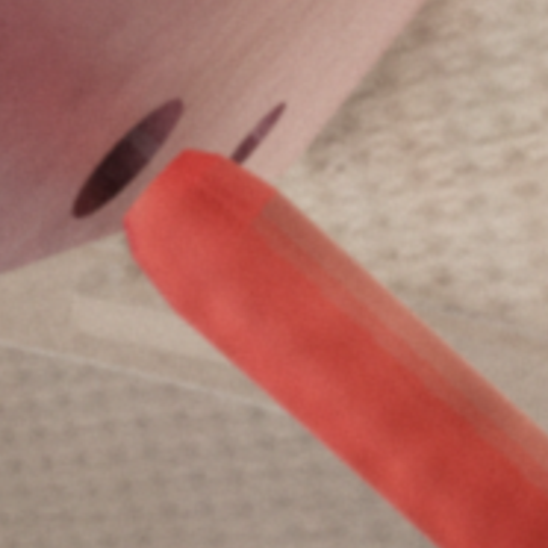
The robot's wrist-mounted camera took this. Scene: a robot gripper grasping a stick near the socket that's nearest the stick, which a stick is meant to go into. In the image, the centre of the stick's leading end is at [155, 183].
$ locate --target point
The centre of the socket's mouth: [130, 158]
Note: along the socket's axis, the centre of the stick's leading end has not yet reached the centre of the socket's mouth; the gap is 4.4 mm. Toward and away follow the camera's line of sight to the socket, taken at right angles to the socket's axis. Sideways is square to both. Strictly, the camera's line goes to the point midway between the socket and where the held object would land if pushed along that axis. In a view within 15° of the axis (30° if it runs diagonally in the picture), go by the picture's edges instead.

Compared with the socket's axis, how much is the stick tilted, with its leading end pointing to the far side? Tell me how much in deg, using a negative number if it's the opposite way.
-7
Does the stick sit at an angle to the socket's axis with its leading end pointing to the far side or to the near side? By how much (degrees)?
near side, 7°
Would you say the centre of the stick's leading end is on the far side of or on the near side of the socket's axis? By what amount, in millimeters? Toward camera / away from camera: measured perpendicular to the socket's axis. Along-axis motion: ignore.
near side, 3.5 mm
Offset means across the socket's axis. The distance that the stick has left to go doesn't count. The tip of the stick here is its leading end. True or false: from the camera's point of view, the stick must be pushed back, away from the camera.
True
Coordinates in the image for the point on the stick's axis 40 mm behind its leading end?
[471, 479]
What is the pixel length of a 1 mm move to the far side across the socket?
2.4
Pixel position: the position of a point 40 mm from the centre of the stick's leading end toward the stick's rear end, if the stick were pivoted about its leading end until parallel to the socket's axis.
[486, 486]
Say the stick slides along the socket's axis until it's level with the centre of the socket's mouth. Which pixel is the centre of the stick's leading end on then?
[122, 153]
